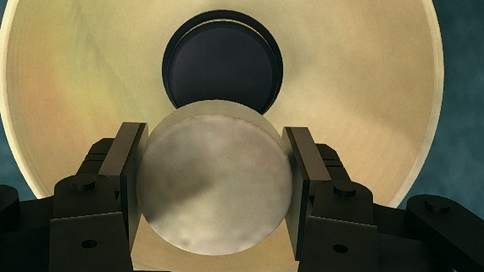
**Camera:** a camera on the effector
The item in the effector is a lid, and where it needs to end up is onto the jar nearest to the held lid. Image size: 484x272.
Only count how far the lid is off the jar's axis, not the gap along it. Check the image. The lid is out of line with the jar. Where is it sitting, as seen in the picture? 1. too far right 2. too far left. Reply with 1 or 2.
2

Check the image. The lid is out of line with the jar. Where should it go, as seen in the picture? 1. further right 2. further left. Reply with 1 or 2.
1

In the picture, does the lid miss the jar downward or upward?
It misses downward in the picture.

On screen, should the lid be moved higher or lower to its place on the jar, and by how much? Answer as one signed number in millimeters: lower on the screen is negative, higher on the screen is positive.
+20.9 mm

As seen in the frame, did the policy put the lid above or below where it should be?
Below

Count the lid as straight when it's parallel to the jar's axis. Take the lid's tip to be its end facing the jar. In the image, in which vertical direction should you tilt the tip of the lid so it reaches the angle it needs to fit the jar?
Down

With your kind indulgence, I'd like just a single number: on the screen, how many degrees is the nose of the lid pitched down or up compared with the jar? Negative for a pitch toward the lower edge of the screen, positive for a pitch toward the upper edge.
+7°

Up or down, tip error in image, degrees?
Up 7°
